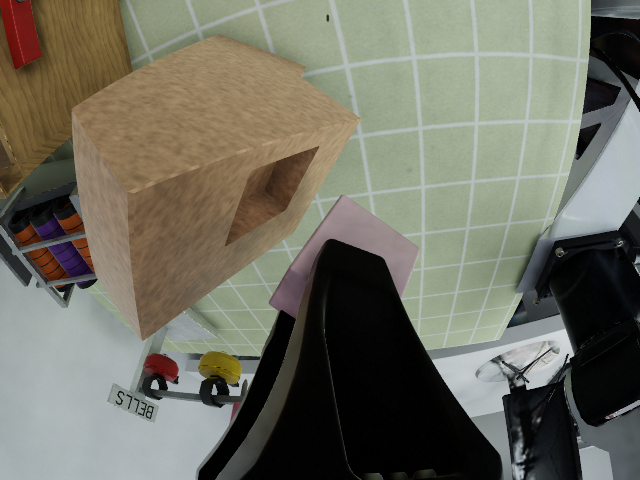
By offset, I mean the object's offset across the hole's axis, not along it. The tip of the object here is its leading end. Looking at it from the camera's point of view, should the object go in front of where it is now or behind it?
behind
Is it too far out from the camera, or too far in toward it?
Too far in toward the camera, 5.7 mm.
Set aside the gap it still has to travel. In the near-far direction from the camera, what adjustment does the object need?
Move it farther from the camera.
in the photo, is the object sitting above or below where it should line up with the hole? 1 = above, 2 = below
2
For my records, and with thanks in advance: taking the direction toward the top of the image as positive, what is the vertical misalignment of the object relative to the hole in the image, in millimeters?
-7.5 mm
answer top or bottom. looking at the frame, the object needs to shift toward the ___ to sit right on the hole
top
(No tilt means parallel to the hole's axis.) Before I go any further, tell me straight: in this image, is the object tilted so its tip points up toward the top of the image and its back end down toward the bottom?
No
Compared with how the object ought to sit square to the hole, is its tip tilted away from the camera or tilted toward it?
Toward it
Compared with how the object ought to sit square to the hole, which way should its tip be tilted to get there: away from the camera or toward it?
Away from the camera
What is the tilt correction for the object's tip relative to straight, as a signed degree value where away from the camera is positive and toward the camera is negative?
+7.8°
